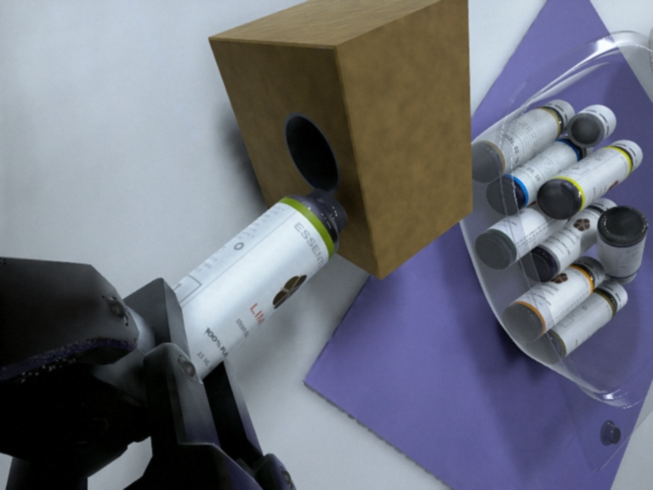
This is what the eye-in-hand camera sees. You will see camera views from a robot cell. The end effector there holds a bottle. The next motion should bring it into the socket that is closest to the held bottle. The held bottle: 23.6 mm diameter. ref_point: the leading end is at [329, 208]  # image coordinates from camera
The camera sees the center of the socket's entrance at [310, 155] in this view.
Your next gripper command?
Swing the bottle's back end 8° toward the top of the picture, pivoting on its leading end. Move the bottle 17.7 mm toward the top of the picture and 4.5 mm further from the camera. Then guide it straight in.

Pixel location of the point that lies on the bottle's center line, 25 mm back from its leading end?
[272, 258]

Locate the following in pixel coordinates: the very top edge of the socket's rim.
[289, 118]

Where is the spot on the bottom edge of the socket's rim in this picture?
[331, 191]

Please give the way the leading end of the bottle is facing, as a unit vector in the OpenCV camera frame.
[0.68, -0.62, 0.40]

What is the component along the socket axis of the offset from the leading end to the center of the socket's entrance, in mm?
6.0 mm

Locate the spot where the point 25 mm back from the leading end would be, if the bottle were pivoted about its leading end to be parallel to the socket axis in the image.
[264, 249]

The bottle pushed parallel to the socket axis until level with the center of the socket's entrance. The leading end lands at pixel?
[343, 200]

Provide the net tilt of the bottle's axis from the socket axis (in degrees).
8°
